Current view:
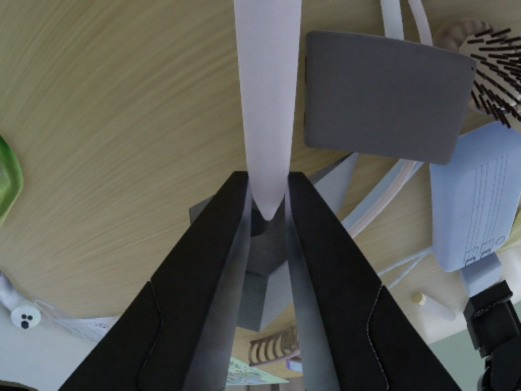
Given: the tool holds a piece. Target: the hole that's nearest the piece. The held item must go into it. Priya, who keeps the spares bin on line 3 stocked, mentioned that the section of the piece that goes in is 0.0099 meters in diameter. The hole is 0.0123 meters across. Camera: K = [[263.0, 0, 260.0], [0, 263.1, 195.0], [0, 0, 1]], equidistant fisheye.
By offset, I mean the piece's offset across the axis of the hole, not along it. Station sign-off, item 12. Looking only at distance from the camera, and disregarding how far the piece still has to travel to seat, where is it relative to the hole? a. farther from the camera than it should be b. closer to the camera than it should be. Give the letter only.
a
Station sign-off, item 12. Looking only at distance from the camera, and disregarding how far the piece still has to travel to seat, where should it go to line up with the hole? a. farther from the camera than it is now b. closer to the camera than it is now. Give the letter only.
b
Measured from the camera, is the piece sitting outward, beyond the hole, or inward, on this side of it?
Outward
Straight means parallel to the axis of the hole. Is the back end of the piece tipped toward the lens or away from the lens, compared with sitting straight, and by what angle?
Toward the lens, 15.4°
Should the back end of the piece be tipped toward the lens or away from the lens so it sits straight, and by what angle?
Away from the lens, 15.4°
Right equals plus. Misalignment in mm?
5.7 mm
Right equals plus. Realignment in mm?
-5.7 mm
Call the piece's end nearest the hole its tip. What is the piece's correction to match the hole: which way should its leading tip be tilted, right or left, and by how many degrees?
Left, 3.8 degrees
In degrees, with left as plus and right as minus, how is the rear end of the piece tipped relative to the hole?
+3.8°
